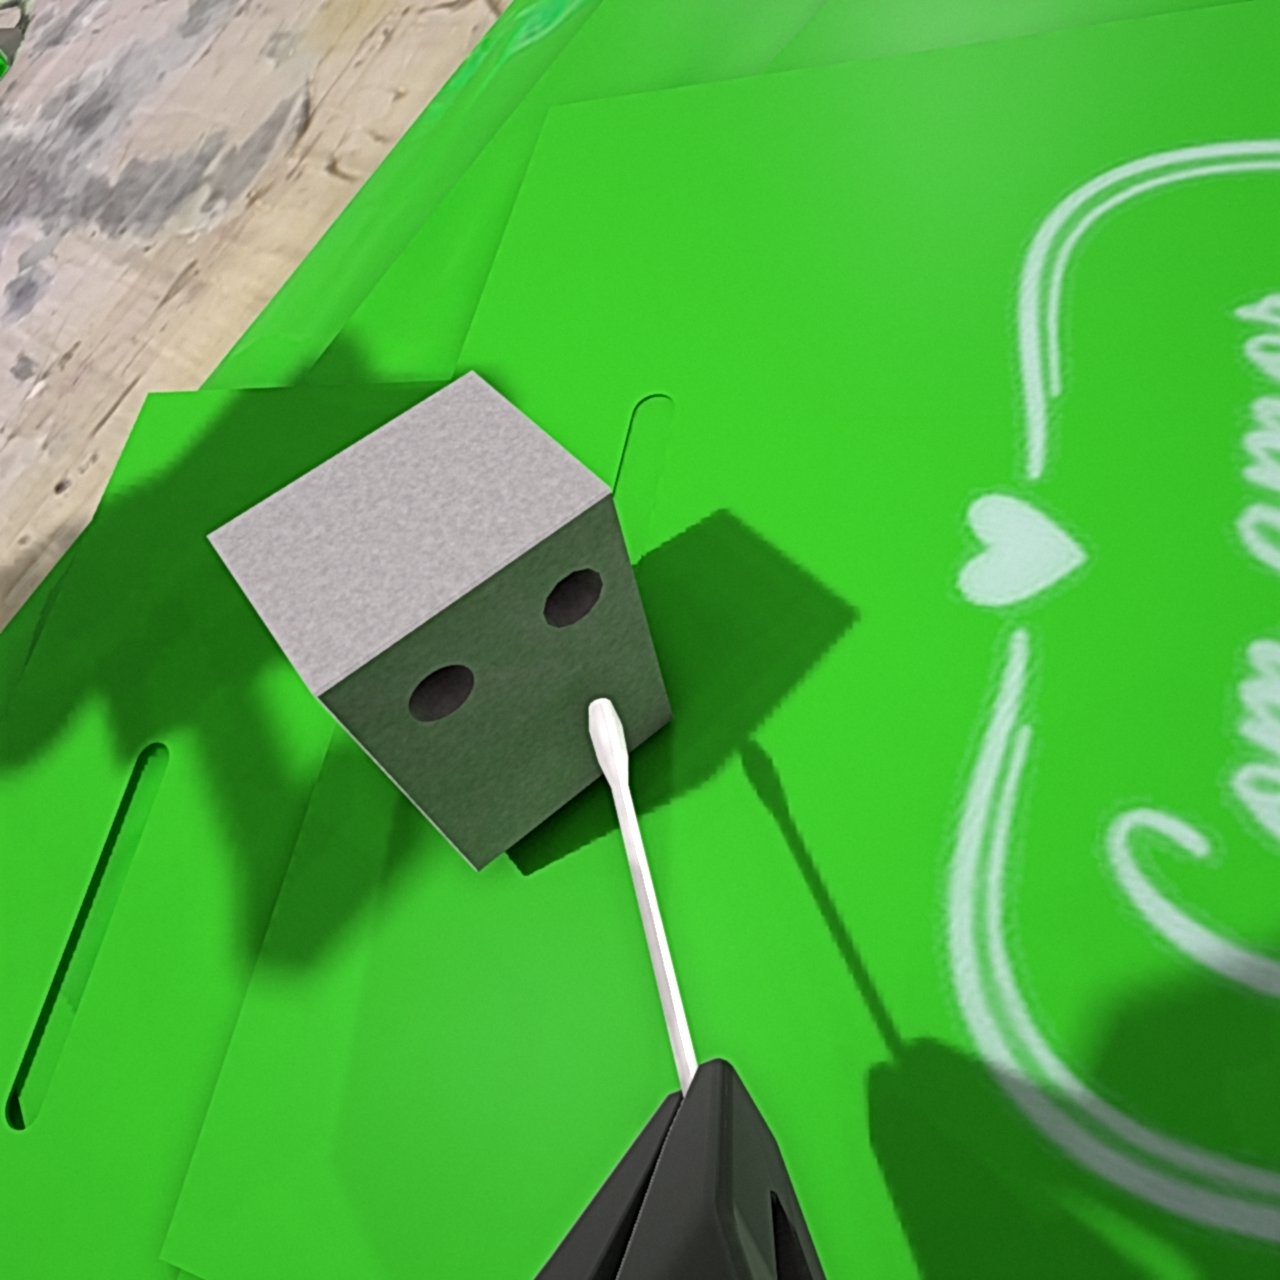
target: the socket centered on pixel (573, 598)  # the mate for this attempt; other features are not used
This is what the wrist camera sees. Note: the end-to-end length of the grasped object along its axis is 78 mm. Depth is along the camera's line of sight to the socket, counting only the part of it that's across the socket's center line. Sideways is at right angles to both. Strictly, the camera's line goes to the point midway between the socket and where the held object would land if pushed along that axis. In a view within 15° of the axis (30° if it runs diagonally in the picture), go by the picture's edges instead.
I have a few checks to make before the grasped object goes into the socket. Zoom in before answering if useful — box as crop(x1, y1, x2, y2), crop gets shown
crop(420, 450, 890, 920)
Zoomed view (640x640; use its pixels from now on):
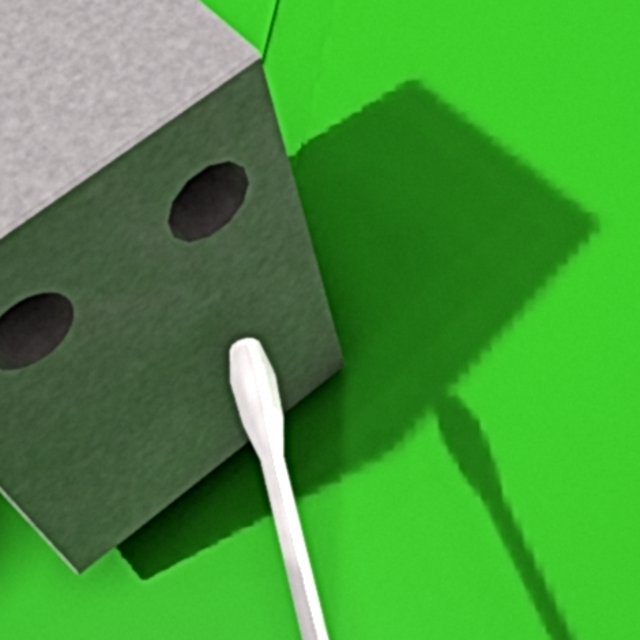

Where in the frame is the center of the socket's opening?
(209, 202)

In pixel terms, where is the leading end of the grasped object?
(243, 339)

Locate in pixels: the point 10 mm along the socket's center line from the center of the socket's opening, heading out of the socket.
(265, 258)

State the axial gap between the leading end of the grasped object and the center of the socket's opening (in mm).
6.2 mm

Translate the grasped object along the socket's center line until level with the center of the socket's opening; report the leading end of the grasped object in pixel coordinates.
(212, 305)

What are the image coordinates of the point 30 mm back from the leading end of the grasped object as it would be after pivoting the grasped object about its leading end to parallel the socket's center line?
(419, 528)

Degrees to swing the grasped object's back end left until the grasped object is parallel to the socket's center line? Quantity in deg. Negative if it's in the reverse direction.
-23

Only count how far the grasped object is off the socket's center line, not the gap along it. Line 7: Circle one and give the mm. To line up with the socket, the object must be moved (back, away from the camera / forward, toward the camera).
Forward, toward the camera, 14.9 mm
